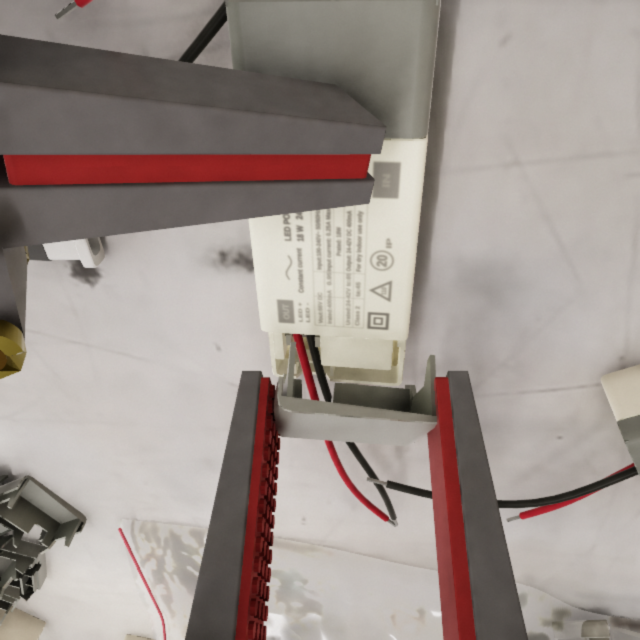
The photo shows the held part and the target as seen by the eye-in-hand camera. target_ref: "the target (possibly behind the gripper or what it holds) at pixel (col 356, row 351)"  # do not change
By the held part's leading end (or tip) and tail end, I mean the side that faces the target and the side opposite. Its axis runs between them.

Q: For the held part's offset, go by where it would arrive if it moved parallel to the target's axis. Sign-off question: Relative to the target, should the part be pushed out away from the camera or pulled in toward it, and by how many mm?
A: Out away from the camera, 3.4 mm
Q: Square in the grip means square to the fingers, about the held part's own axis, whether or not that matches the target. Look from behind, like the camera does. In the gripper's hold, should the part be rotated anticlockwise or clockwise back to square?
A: It should be rotated anticlockwise by 11.7 degrees.
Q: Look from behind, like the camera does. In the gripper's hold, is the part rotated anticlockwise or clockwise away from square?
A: It's rotated clockwise by 11.7 degrees.
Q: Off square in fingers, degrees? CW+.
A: +11.7°
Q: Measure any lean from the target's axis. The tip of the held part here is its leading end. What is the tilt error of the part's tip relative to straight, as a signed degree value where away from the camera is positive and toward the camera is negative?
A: -26.7°
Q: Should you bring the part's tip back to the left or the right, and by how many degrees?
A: The right, 5.6°
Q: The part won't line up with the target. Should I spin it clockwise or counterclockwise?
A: Spin it 12.0° counterclockwise.
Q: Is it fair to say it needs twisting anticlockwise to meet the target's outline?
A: Yes
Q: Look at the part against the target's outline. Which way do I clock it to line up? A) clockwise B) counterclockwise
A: B
